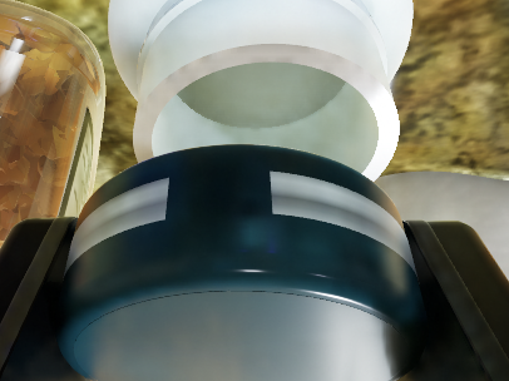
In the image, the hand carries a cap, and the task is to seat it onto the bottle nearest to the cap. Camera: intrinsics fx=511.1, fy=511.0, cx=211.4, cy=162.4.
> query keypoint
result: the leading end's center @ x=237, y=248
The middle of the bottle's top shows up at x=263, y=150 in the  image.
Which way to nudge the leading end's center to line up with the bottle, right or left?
right
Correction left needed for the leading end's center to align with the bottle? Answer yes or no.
no
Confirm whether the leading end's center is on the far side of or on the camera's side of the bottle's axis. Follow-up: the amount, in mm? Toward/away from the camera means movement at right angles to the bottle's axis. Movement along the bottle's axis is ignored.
far side, 1.2 mm
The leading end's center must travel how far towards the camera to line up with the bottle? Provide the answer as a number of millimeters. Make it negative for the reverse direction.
1.2
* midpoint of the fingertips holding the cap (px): x=238, y=271
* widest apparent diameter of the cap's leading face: 325 px
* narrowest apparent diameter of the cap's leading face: 174 px
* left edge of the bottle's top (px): x=133, y=154
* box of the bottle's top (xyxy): [132, 44, 398, 222]
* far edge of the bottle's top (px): x=263, y=223
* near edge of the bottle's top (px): x=263, y=42
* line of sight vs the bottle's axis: 49°
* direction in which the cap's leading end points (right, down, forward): [0.02, -0.76, 0.65]
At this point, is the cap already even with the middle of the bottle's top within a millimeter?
no
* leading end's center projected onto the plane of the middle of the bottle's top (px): x=236, y=157
